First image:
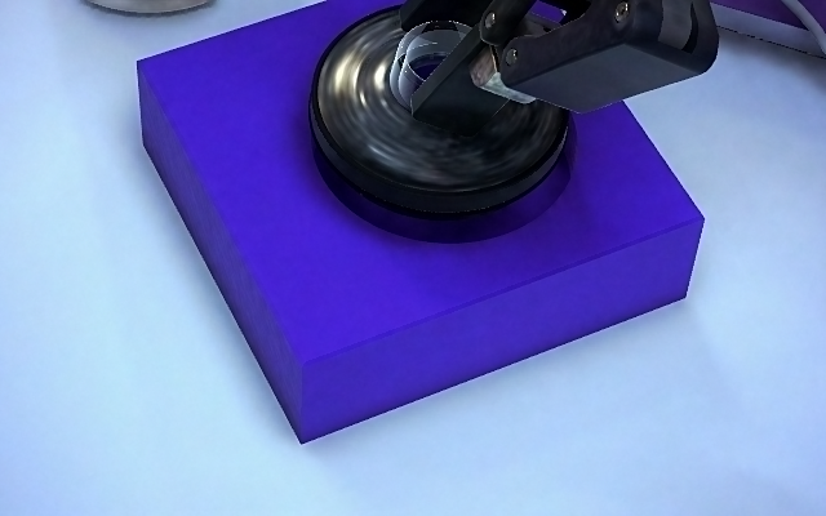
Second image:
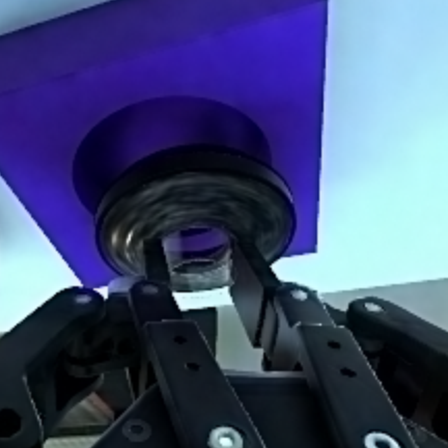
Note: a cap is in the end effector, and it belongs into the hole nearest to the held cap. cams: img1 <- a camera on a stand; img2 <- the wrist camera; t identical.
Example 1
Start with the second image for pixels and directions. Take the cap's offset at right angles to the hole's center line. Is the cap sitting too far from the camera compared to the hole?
Yes
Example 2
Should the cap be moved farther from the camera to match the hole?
No
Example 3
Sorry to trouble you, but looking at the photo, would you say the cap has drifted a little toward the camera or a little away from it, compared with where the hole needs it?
away
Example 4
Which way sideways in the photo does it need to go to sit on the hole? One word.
left
